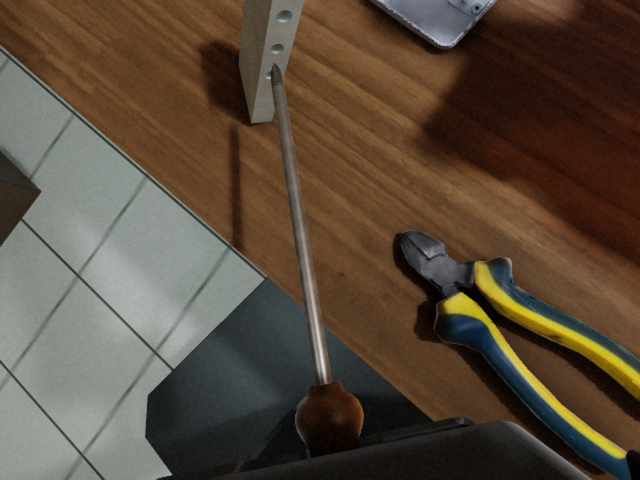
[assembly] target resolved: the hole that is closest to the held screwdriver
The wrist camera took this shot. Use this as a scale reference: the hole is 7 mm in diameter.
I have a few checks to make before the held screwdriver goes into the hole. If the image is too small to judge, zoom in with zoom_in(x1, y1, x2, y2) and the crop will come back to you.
zoom_in(200, 20, 300, 120)
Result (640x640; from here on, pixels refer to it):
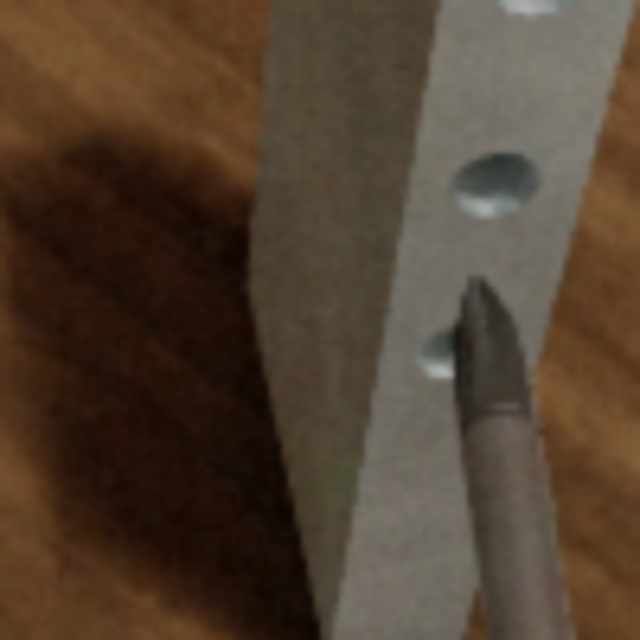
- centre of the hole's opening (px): [495, 184]
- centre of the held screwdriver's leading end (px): [474, 279]
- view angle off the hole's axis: 55.9°
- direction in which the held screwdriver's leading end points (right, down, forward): [-0.16, -0.93, 0.32]
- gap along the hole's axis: 6 mm
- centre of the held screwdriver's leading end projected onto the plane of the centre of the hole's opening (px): [458, 206]
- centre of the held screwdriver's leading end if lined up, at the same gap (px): [512, 257]
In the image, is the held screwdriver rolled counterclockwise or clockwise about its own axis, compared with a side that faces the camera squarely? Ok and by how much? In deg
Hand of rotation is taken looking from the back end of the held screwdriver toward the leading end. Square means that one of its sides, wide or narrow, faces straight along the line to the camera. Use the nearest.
Can't tell exactly from this view: probably between 43.0° clockwise and 13.0° clockwise. A closer look or another angle would help.
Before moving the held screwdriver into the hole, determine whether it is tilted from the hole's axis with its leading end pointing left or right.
right
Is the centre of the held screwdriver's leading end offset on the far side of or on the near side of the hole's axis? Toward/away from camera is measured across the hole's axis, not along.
far side
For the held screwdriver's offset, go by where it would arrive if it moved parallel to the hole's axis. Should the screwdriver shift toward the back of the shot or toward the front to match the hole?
Toward the front
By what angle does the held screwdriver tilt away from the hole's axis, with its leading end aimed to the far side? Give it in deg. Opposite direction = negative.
10.8
